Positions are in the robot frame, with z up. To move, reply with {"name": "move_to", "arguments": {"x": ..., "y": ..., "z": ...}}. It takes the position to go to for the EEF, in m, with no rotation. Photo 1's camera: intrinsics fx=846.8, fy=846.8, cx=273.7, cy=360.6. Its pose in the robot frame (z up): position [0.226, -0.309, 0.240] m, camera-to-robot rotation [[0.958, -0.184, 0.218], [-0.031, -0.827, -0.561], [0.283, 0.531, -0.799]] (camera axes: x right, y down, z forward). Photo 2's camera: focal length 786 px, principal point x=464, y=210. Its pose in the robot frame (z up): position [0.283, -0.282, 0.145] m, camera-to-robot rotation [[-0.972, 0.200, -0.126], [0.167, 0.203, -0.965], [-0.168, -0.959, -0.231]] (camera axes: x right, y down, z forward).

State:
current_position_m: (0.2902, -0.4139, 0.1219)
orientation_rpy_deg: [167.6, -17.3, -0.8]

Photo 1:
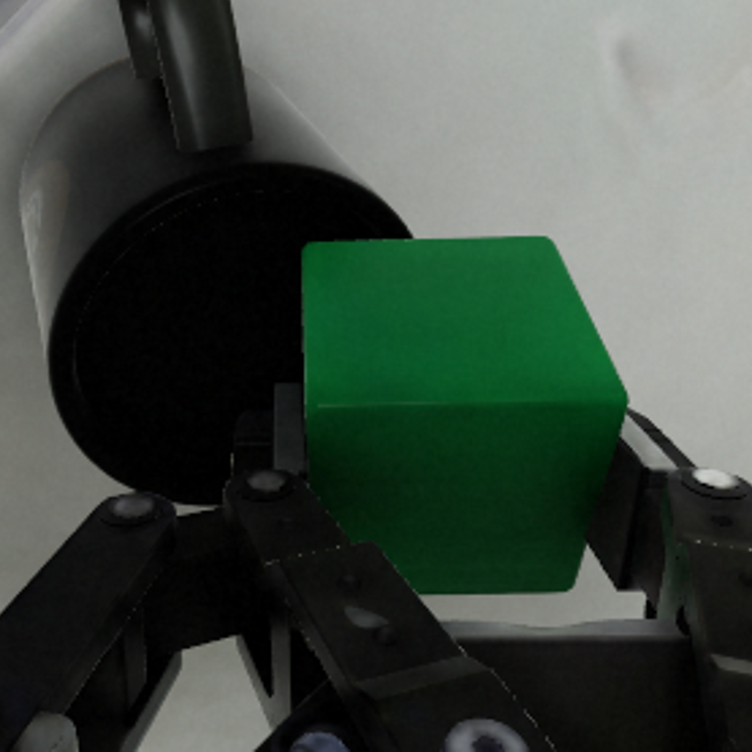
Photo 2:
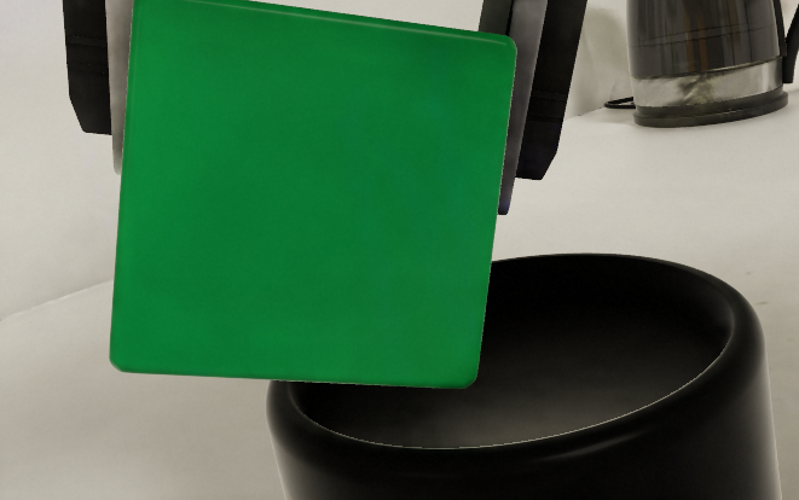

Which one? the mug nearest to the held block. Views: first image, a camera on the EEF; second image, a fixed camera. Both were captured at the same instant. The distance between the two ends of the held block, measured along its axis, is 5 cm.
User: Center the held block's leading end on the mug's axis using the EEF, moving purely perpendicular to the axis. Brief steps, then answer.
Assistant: Now at (0.2902, -0.4139, 0.1219)
Move by (-0.0344, -0.0047, 0.0000)
x: 0.2902 - 0.0344 = 0.2558
y: -0.4139 - 0.0047 = -0.4186
z: 0.1219 + 0.0000 = 0.1219
Answer: {"name": "move_to", "arguments": {"x": 0.2558, "y": -0.4186, "z": 0.1219}}

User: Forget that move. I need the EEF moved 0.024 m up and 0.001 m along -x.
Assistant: {"name": "move_to", "arguments": {"x": 0.2892, "y": -0.4139, "z": 0.1459}}
